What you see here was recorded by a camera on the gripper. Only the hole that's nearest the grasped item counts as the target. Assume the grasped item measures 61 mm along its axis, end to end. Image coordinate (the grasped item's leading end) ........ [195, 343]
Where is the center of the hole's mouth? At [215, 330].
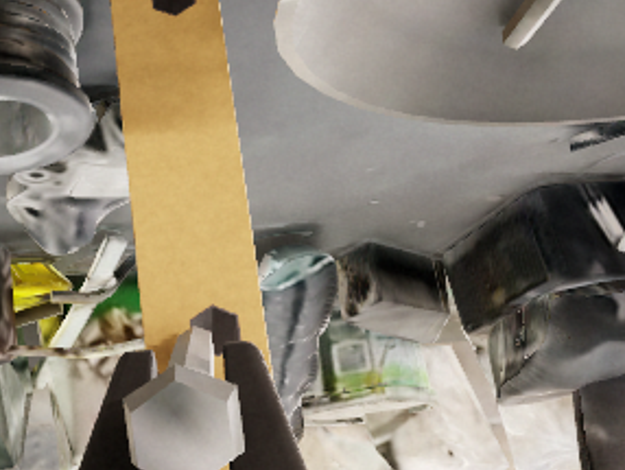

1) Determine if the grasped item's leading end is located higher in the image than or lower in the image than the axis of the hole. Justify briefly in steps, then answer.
Leading end at [195, 343], hole at [215, 330]
Gap along the axis ≈ 1.7 mm
Pushed straight in, it lands at [195, 346]
Its miss has a component of 15.0 px toward the bottom of the picture
Scale that way ≈ 6.73 px/mm
Offset = 15.0 / 6.73 = 2.2 mm
Final answer: lower
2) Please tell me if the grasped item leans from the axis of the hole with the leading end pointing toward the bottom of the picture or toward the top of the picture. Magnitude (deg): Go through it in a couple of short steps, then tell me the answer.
Leading end at [195, 343]
50 mm back along its center line: [186, 408]
If it were straight, that would be at [184, 209]
The difference has a component of 188.7 px toward the bottom of the picture
At about 10.97 px/mm, that's 188.7 / 10.97 = 17.2 mm
Its tail end leans asin(17.2 / 50) = 20° that way, so its leading end points toward the top of the picture
Final answer: up, 20°
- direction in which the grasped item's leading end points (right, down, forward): [0.10, -0.07, 0.99]
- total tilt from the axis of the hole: 20°
